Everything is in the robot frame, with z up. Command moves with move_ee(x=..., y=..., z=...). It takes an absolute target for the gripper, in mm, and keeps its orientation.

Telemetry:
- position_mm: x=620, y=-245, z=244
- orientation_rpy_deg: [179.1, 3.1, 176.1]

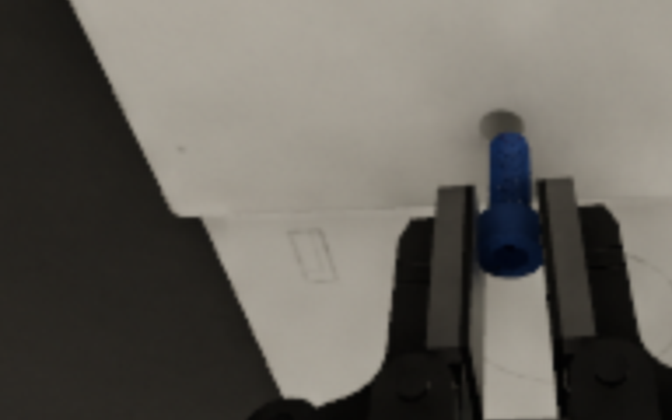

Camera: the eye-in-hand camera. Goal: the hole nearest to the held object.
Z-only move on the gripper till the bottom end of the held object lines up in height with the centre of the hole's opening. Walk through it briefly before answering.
Now at x=620, y=-245, z=244
Move by x=0, y=0, z=-3
x: 620 + 0 = 620
y: -245 + 0 = -245
z: 244 - 3 = 241
Answer: move_ee(x=620, y=-245, z=241)
